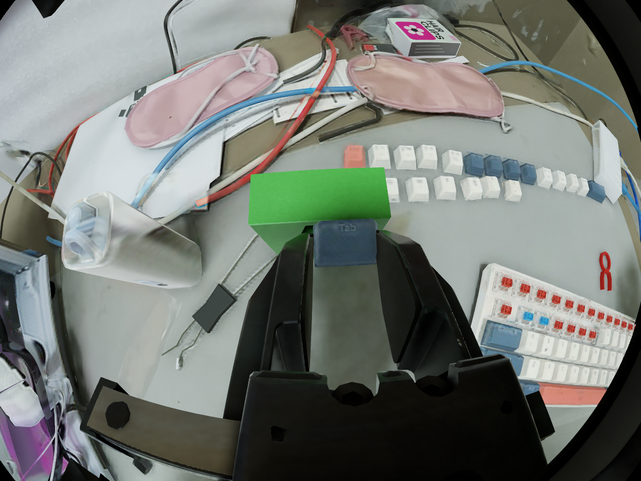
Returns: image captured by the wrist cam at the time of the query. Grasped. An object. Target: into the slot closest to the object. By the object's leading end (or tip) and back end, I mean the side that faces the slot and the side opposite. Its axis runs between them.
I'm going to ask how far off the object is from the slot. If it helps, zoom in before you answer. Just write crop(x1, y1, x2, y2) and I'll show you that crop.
crop(280, 150, 470, 340)
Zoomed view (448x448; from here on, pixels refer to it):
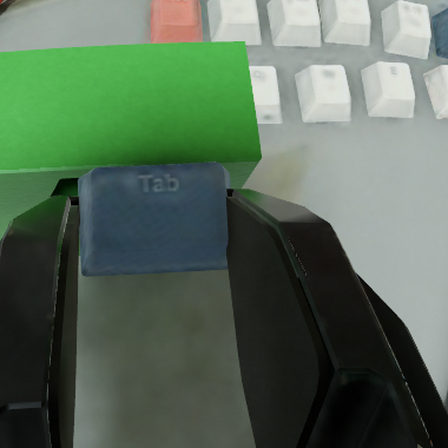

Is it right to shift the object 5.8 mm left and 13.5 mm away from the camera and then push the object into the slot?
No. Swing the object's back end 4° toward the camera, pivoting on its leading end. Then make that move, and guide it straight in.
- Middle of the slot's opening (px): (125,184)
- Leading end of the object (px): (155,166)
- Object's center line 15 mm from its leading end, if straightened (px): (161,251)
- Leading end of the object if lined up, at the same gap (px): (125,190)
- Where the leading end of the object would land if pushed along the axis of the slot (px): (155,160)
